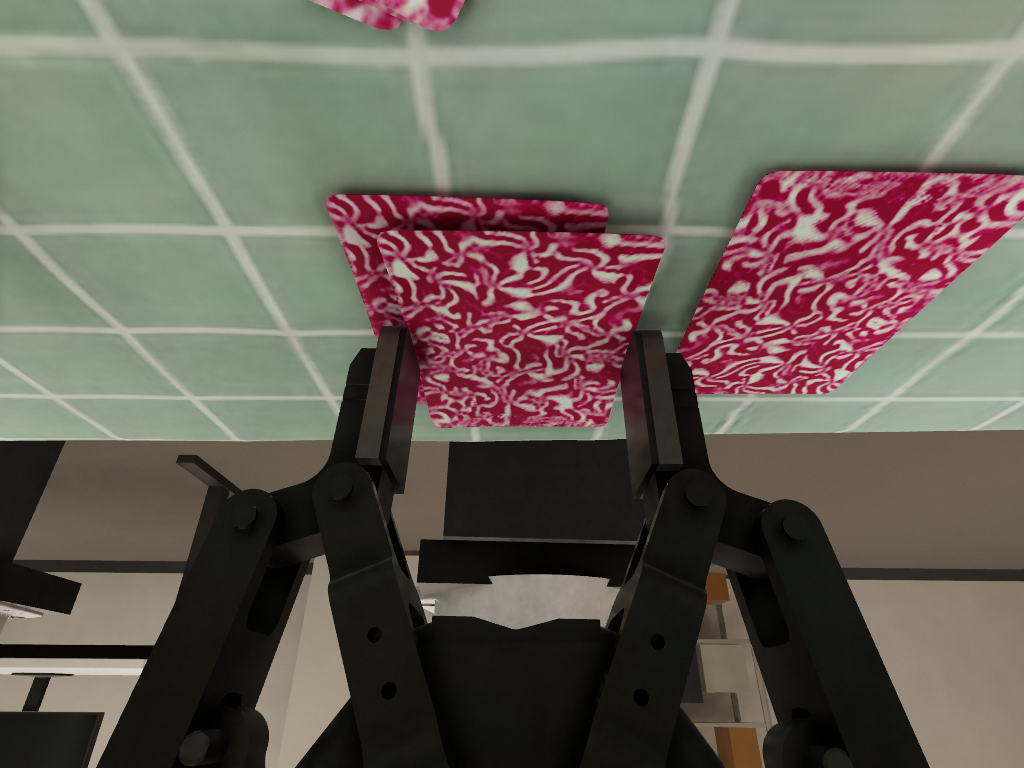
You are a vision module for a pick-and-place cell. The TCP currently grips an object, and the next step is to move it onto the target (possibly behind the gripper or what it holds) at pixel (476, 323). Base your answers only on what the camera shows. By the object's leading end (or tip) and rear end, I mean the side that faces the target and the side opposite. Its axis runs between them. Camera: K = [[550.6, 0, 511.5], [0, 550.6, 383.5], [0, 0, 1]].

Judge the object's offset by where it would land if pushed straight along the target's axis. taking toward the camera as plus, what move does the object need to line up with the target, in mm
+2 mm
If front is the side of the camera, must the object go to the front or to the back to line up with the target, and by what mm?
To the front, 2 mm.
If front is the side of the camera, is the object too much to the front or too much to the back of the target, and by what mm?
Too much to the back, 2 mm.
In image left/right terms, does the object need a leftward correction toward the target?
Yes
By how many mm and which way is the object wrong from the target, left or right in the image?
12 mm right
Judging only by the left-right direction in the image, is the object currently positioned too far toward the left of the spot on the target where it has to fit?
No
